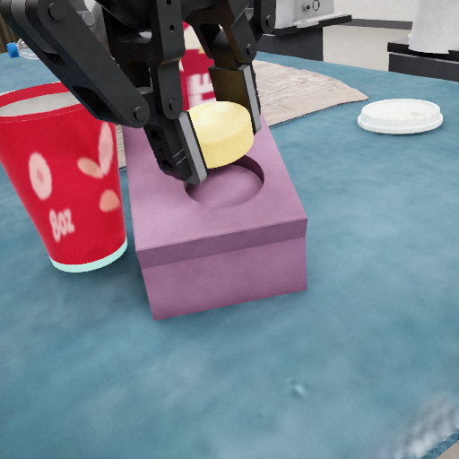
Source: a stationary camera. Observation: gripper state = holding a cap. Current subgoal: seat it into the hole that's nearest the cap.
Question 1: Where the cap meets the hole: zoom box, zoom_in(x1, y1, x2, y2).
zoom_in(170, 120, 310, 260)
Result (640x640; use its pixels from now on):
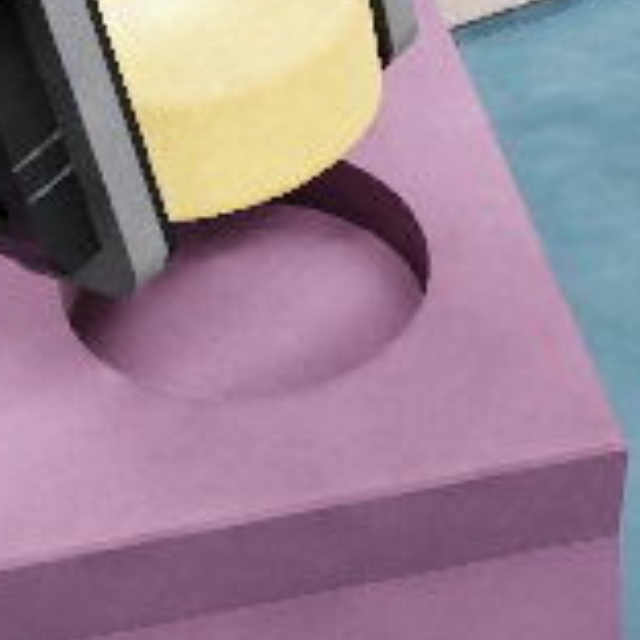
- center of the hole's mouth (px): (243, 265)
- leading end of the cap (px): (211, 127)
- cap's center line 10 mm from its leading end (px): (194, 51)
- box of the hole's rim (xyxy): [57, 143, 430, 400]
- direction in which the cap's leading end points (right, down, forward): [0.17, 0.72, 0.67]
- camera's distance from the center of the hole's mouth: 26.3 cm
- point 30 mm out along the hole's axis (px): (229, 65)
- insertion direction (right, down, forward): [0.04, 0.64, 0.77]
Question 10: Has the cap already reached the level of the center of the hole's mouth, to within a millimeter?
no
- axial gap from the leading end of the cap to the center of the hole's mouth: 19.9 mm
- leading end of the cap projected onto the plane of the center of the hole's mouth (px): (221, 255)
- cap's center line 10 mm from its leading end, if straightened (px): (206, 56)
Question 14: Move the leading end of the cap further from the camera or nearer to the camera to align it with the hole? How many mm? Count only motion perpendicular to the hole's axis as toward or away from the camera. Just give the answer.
2.0 mm nearer
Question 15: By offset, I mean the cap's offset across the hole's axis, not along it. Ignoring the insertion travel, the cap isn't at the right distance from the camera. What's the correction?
Bring it closer to the camera.
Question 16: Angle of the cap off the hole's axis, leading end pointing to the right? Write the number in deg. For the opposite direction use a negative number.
7
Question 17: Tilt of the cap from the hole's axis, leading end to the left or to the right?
right
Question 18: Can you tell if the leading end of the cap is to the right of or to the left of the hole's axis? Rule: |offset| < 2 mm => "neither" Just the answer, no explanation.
left
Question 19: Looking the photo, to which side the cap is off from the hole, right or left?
Left
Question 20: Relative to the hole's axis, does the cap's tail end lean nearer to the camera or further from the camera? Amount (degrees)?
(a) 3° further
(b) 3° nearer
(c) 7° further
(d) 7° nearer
c
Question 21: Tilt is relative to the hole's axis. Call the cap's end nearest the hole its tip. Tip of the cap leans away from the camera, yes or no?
No
